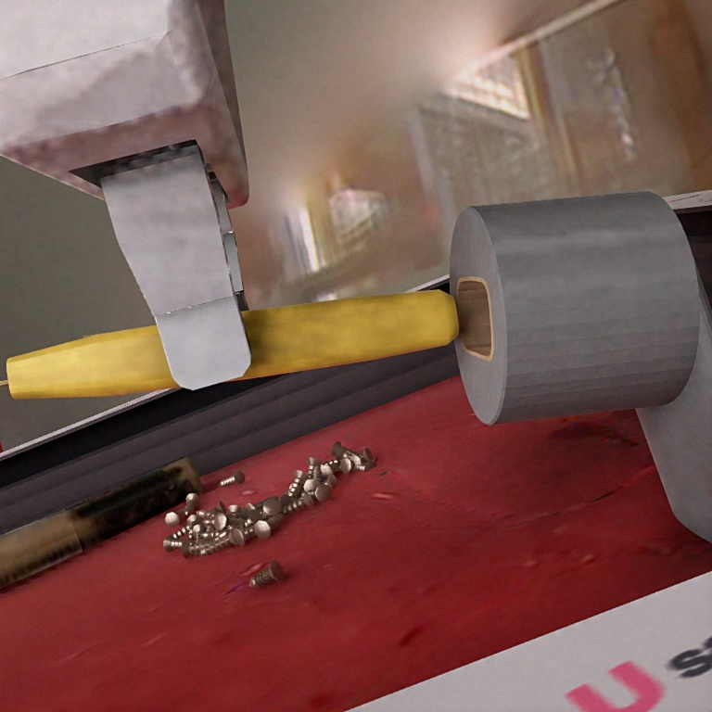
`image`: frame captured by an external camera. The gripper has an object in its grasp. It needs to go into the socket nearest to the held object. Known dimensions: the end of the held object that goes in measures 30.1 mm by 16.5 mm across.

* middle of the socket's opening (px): (473, 316)
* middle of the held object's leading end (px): (449, 317)
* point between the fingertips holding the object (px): (225, 373)
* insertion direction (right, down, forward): [0.99, -0.10, 0.09]
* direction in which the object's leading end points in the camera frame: [0.99, -0.15, 0.08]
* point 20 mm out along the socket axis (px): (394, 324)
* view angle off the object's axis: 79 degrees
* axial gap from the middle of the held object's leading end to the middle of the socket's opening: 3.4 mm
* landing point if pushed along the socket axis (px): (462, 316)
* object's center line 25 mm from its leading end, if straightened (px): (354, 327)

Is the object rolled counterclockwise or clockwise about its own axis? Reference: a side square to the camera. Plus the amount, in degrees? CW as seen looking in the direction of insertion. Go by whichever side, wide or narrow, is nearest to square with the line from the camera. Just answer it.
2 degrees counterclockwise

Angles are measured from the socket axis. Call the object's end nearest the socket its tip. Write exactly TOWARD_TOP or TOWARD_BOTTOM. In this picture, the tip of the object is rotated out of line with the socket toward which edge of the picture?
TOWARD_TOP

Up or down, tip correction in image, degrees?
Down 3°

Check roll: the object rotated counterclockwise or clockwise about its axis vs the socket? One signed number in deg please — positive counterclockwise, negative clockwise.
7

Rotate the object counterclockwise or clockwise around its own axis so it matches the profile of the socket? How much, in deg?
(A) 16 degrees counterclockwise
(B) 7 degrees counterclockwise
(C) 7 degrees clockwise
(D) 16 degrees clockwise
C

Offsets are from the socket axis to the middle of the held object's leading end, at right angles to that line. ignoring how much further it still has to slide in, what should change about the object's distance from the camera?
make it closer
